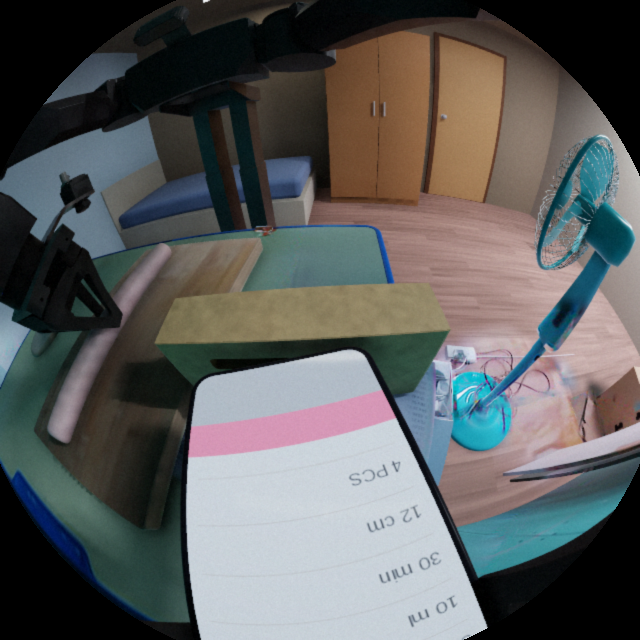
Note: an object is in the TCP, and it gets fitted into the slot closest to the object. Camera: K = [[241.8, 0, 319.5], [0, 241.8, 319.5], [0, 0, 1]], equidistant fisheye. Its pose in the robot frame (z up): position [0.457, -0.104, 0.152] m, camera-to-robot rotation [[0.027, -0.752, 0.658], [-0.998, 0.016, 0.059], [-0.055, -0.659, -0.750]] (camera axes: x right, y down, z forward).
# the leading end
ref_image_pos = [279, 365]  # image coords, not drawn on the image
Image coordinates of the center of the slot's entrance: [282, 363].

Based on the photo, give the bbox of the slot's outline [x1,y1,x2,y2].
[210, 354, 361, 369]
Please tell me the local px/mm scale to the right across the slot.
2.0
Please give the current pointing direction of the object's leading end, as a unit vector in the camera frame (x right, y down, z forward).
[-0.21, -0.58, 0.79]
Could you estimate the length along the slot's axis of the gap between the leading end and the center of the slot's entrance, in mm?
10
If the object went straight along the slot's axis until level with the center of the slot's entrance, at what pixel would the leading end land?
[280, 346]
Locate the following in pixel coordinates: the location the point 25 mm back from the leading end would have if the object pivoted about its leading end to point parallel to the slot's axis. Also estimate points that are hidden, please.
[275, 422]
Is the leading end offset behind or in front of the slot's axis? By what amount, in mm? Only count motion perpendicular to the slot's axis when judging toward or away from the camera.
14 mm in front
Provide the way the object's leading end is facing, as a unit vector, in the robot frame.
[0.95, 0.25, -0.20]
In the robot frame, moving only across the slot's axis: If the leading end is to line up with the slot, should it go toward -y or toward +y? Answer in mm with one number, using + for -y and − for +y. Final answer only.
-2
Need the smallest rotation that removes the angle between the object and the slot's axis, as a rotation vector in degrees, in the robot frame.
[1, -12, -12]
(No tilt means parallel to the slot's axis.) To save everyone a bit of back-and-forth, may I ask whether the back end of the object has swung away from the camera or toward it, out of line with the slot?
Toward
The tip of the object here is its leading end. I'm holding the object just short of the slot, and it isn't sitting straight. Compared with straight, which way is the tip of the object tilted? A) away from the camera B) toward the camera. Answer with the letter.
A
